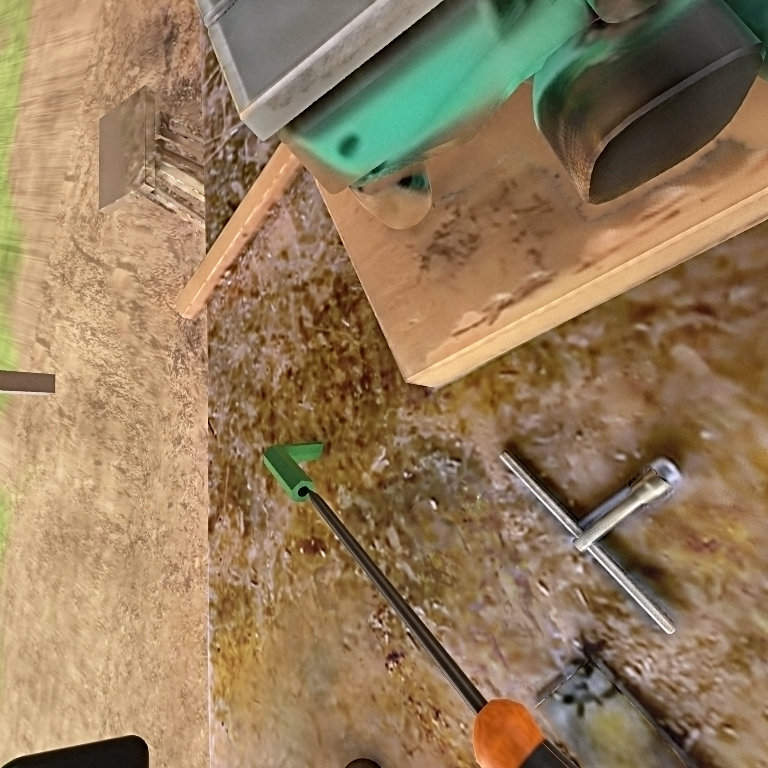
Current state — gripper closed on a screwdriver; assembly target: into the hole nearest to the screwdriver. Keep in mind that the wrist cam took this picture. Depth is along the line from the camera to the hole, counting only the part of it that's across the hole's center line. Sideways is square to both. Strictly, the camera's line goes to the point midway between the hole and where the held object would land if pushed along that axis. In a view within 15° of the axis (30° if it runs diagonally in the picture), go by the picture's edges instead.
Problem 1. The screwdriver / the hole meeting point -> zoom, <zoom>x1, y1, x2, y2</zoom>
<zoom>260, 450, 360, 550</zoom>
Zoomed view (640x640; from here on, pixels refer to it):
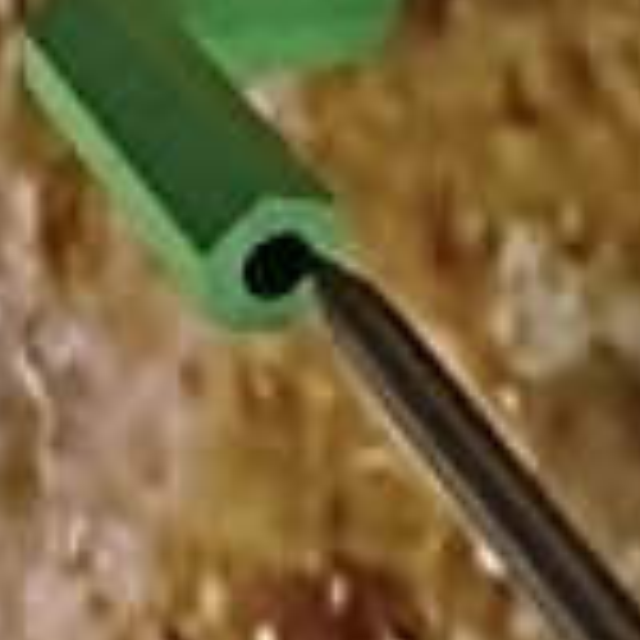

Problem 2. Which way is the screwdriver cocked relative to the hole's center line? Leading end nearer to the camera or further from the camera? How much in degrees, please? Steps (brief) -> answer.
Leading end at [309, 255]
30 mm back along its center line: [492, 487]
If it were straight, that would be at [476, 451]
The difference has a component of 40.2 px further from the camera
At about 9.43 px/mm, that's 40.2 / 9.43 = 4.3 mm
Its back end leans asin(4.3 / 30) = 8° that way, so its leading end points nearer to the camera
Final answer: 8° nearer

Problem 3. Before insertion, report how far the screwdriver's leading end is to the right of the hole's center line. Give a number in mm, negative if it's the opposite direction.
2.6
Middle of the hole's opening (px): [277, 265]
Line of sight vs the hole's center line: 40°
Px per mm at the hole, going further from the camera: 9.1
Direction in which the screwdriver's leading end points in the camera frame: [-0.59, -0.41, 0.70]
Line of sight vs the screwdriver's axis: 48°
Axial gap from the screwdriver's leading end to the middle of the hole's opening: 3.6 mm
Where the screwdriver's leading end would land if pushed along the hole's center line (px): [292, 234]
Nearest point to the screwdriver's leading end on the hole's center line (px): [294, 287]
